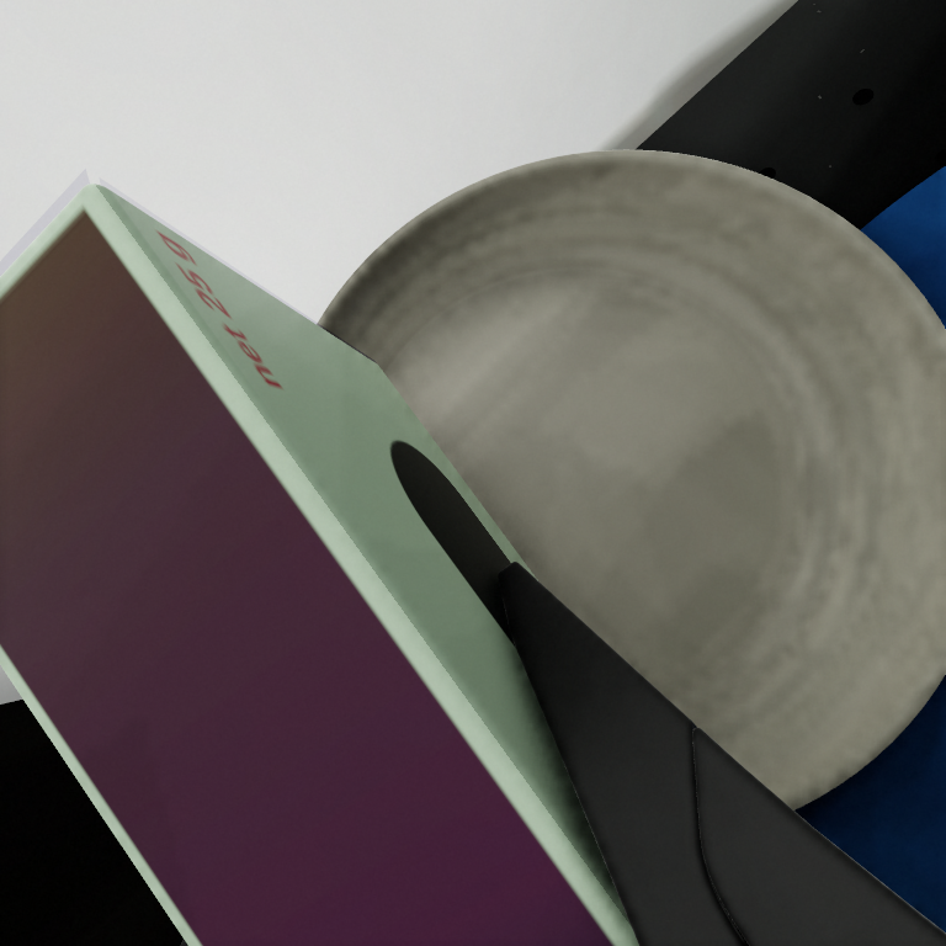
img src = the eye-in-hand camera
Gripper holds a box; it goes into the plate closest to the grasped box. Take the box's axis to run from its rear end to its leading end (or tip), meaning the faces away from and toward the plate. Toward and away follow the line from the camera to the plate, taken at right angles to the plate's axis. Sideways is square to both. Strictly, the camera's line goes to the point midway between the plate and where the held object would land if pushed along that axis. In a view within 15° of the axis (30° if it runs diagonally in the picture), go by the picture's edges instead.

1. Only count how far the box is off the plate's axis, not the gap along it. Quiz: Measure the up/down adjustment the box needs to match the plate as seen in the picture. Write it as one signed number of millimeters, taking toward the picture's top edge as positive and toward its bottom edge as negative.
+19.7 mm
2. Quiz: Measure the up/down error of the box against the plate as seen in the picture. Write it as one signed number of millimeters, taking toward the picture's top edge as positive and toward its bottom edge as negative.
-19.7 mm
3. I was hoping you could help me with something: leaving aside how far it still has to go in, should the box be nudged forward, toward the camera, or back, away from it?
forward
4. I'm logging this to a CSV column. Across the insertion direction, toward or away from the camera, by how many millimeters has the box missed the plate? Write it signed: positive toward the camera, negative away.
-24.0
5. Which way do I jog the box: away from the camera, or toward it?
toward
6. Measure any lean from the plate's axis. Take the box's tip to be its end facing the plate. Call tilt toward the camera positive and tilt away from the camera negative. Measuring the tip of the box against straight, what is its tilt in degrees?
-8.8°
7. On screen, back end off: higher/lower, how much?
Lower, 9.4°
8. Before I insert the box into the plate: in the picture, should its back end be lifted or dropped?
Lifted
